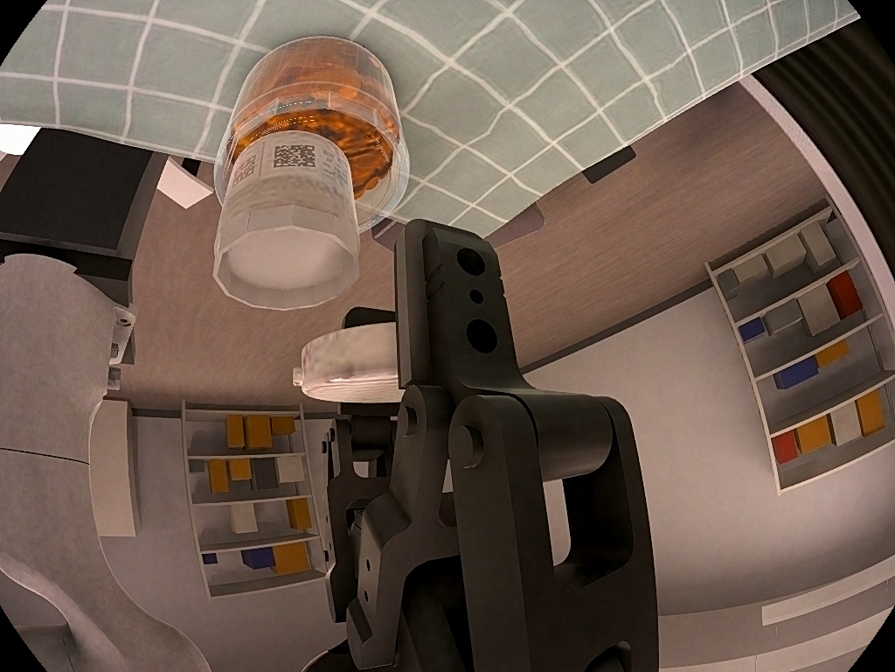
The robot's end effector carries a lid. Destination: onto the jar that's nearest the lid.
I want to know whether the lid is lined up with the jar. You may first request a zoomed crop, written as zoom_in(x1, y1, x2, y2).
zoom_in(150, 0, 640, 490)
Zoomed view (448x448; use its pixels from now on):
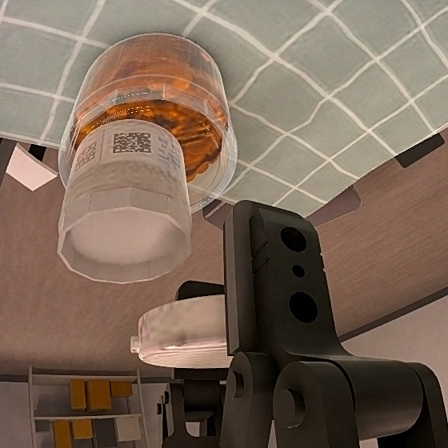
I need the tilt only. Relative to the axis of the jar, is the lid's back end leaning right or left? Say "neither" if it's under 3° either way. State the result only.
left
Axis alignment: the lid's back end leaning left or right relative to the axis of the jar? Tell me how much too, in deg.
left, 6°
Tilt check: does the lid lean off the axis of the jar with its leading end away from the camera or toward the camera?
toward
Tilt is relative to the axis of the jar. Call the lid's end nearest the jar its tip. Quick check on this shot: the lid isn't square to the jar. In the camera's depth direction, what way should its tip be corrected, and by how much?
Away from the camera, 6°
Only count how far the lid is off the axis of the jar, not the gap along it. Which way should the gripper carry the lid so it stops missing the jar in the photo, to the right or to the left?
It should carry it to the left.
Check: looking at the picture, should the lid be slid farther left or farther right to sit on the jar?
Farther left
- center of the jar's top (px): (124, 251)
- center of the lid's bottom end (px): (228, 322)
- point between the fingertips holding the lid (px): (229, 263)
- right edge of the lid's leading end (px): (312, 320)
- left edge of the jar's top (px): (60, 259)
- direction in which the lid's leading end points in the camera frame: [-0.09, -0.96, 0.28]
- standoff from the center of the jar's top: 32 mm
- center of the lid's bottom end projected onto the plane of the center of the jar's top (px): (214, 236)
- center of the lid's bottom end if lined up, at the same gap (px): (127, 339)
